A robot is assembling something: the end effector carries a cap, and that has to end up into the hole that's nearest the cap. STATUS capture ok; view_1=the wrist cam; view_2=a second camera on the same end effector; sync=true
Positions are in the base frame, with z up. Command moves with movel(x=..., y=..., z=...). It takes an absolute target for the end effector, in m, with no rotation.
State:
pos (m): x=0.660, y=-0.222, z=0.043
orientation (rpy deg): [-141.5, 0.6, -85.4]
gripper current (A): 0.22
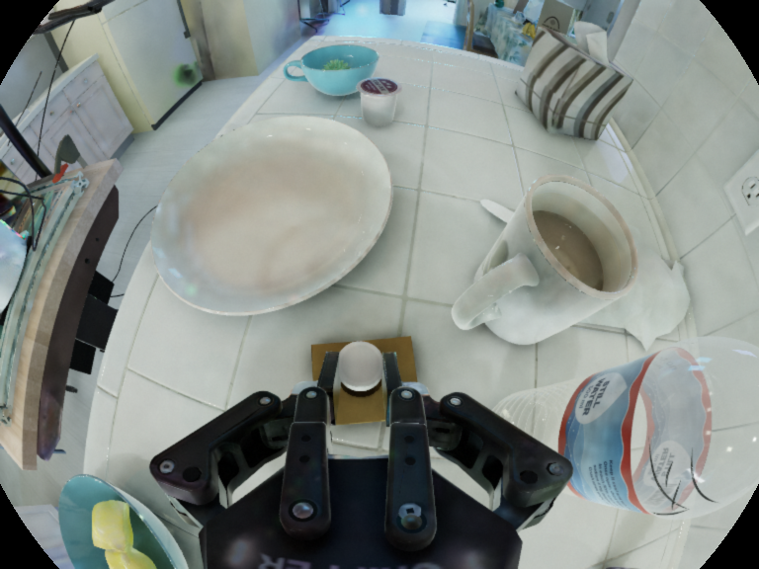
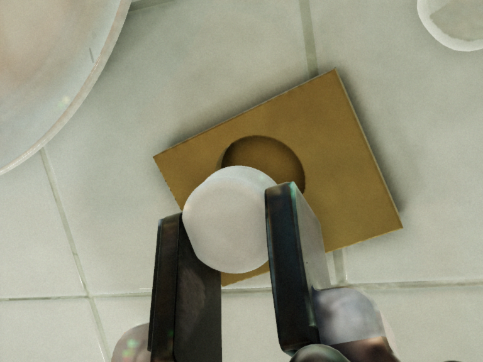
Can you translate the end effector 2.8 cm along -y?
movel(x=0.660, y=-0.250, z=0.043)
